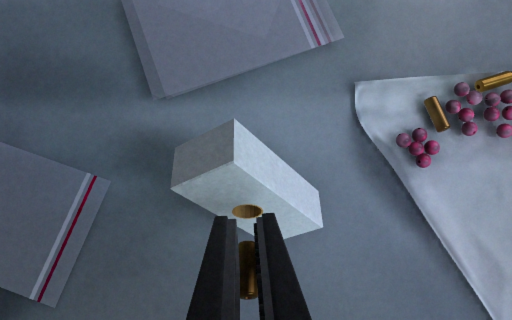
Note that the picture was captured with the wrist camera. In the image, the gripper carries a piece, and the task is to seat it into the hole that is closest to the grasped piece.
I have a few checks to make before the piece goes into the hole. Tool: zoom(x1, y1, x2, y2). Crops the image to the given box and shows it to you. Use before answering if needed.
zoom(180, 170, 330, 320)
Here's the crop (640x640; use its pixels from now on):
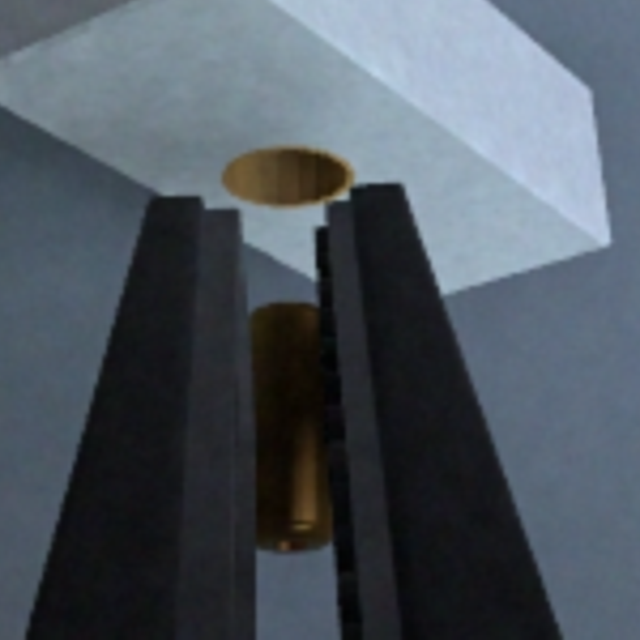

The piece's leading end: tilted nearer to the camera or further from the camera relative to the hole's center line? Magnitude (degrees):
3.2° nearer

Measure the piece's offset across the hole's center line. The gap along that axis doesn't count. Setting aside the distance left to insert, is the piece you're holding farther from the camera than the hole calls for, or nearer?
Nearer

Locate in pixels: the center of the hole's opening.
(288, 178)

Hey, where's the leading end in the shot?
(289, 311)

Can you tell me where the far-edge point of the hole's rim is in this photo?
(288, 205)

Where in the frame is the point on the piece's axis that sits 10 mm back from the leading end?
(289, 427)

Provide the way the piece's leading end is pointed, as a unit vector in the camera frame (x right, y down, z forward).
[-0.02, -0.85, 0.53]

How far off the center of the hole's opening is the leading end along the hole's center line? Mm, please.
15.0 mm

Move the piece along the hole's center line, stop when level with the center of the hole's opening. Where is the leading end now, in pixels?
(286, 157)
